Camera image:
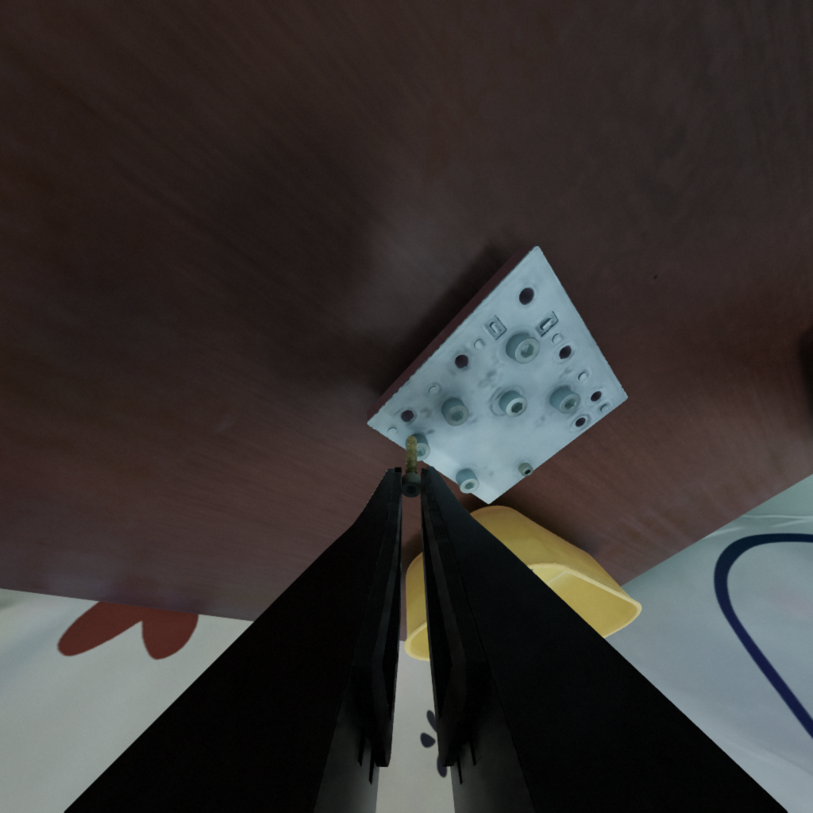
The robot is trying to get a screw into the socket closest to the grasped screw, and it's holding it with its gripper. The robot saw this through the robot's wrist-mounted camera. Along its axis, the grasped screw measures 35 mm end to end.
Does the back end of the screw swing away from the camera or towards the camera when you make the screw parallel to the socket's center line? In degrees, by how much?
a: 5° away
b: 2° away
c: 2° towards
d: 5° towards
a
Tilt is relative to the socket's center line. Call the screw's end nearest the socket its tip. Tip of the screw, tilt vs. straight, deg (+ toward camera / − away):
-5°
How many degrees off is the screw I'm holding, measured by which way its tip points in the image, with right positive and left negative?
9°
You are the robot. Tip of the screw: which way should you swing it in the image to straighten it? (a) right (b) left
b
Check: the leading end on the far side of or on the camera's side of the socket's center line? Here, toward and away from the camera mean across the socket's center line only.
far side
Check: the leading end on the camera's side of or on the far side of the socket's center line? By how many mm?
far side, 6.9 mm
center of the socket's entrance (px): x=407, y=415
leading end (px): x=411, y=438
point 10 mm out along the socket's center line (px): x=410, y=426
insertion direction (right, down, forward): [-0.15, -0.48, 0.86]
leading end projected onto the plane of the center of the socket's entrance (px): x=408, y=426
